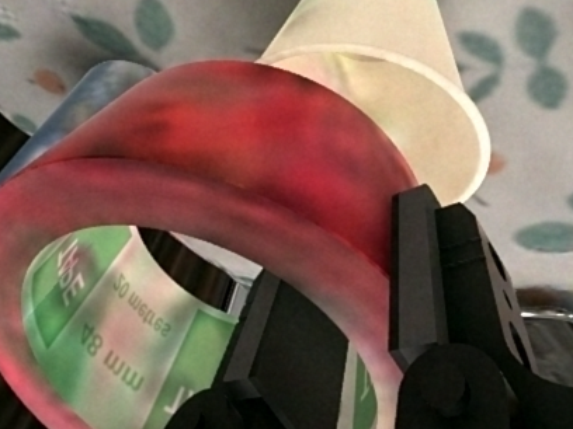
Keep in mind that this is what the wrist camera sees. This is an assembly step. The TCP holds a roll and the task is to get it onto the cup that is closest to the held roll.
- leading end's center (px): (246, 226)
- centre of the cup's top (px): (344, 153)
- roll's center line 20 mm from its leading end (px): (223, 278)
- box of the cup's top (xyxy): [218, 45, 489, 229]
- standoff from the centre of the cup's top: 19.5 mm
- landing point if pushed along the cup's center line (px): (264, 175)
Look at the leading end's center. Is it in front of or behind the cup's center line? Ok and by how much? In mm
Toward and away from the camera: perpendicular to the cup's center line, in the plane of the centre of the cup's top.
21.3 mm behind
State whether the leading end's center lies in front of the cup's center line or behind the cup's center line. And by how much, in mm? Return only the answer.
21.3 mm behind
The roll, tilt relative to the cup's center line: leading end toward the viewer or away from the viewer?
away
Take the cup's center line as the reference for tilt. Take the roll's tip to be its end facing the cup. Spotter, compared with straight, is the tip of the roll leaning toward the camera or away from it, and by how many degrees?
Away from the camera, 18°
